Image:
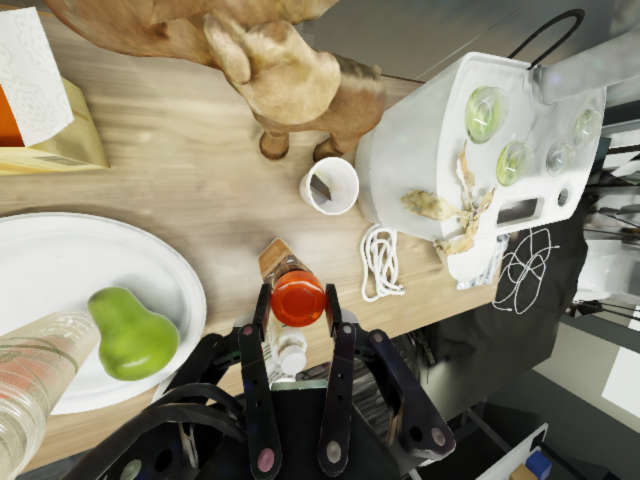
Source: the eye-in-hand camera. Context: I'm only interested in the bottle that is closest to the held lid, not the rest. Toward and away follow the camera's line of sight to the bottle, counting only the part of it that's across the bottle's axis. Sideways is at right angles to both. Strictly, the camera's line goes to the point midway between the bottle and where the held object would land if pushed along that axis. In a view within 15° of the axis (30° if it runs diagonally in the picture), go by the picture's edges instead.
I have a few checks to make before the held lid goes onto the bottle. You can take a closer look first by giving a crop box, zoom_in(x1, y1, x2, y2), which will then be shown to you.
zoom_in(240, 220, 340, 320)
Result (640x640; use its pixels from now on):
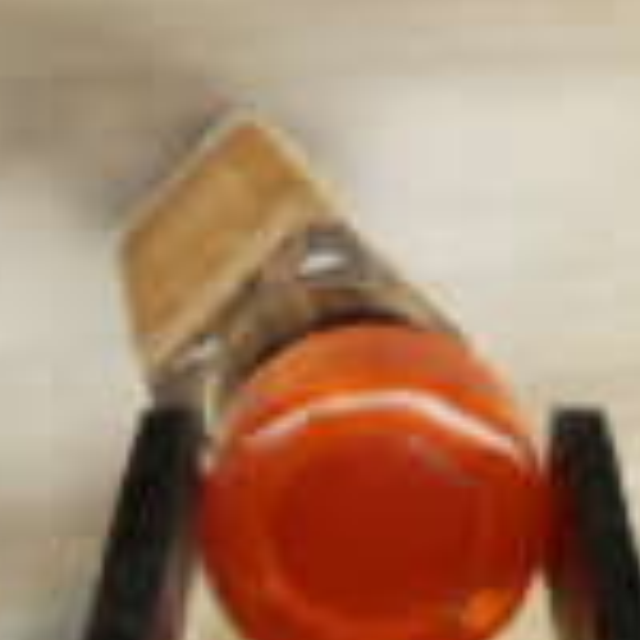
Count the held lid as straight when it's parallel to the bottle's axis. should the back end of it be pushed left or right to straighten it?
right
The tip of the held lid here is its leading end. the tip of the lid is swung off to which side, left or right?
right
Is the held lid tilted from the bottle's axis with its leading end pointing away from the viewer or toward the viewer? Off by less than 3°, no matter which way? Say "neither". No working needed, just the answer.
away
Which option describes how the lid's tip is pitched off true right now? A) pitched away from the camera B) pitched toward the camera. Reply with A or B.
A
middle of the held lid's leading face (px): (374, 477)
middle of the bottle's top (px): (351, 431)
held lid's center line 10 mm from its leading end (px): (376, 515)
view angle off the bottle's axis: 29°
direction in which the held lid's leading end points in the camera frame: [-0.13, -0.21, 0.97]
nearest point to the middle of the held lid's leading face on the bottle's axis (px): (373, 472)
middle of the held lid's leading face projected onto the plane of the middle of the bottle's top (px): (352, 436)
